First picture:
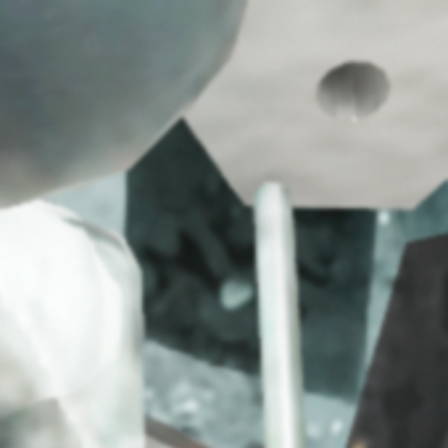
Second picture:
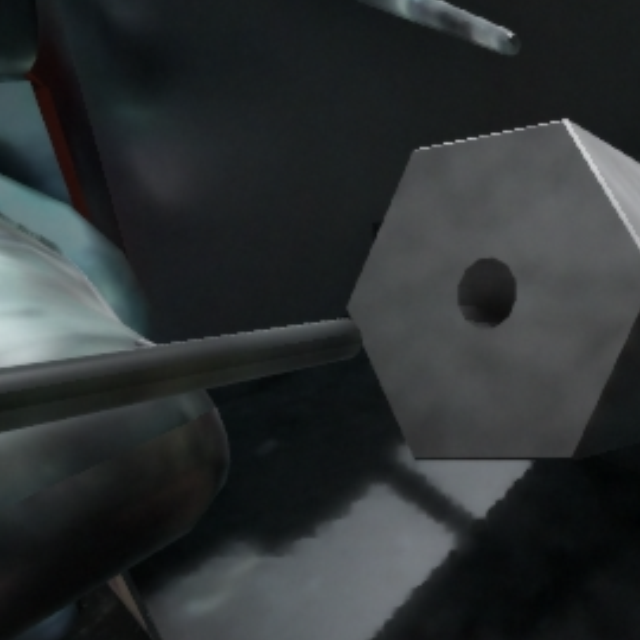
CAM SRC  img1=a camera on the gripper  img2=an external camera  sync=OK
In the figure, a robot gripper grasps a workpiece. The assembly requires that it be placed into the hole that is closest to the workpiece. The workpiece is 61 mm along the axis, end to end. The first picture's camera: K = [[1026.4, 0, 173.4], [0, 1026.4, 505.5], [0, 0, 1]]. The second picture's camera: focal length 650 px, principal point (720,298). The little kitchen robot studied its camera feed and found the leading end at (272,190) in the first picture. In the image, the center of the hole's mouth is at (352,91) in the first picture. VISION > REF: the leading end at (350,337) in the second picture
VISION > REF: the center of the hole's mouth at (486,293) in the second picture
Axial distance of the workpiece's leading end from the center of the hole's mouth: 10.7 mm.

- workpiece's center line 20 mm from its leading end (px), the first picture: (280,347)
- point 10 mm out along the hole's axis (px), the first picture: (358,155)
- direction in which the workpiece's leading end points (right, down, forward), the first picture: [-0.02, -0.96, 0.28]
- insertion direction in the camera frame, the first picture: [0.02, -0.90, 0.44]
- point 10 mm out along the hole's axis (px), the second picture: (422,284)
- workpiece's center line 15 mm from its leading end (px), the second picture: (205,363)
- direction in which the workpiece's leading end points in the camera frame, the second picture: [0.28, -0.09, 0.95]
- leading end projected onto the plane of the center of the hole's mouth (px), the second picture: (425,339)
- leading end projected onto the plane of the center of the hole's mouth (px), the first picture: (270,123)
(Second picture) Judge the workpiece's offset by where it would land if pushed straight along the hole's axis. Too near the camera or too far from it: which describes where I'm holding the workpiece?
Too far from it.
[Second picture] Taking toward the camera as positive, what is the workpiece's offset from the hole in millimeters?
-8.4 mm
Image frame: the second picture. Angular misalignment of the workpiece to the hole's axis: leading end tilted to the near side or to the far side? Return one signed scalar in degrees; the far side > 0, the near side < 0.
4
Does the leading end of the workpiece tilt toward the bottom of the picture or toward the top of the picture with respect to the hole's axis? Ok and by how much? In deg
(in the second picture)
10 degrees up
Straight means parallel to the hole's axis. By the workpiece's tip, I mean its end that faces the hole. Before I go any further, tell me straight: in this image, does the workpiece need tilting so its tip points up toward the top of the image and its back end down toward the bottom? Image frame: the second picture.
No
